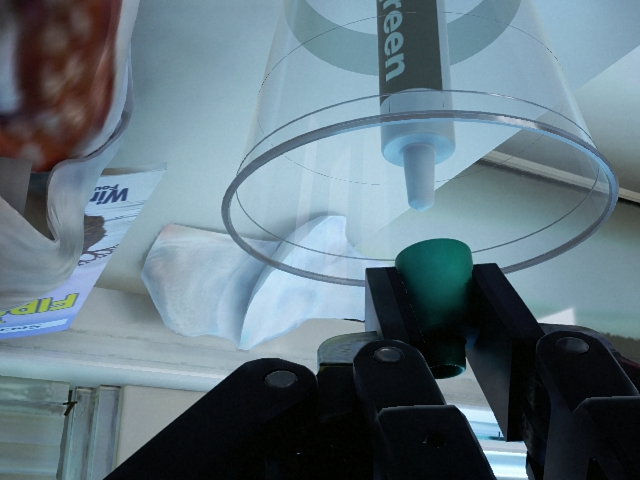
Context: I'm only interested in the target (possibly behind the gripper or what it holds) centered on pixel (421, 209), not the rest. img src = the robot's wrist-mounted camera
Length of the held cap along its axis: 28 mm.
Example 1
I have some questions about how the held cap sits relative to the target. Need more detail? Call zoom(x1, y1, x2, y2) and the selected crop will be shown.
zoom(270, 140, 510, 380)
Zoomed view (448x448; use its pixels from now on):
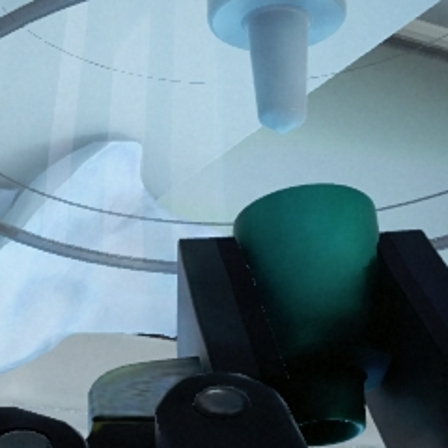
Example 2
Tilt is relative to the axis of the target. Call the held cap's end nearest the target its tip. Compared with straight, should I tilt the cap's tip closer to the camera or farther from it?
Closer to the camera.
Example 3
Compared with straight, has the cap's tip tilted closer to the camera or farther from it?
Farther from the camera.
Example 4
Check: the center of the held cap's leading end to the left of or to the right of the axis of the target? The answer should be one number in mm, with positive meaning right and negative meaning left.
+1.6
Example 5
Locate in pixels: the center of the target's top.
(283, 129)
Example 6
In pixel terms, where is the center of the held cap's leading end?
(302, 214)
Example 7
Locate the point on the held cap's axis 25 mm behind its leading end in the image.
(319, 411)
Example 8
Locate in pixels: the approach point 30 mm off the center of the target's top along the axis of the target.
(298, 361)
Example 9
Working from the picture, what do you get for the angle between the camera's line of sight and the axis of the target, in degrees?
64 deg
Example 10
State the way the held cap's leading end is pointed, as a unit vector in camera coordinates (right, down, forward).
[-0.01, -0.88, 0.48]
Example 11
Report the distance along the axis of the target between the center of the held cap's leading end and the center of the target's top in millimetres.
11.7 mm
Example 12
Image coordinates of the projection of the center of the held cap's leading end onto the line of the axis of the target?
(288, 215)
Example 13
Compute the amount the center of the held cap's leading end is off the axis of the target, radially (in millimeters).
1.6 mm
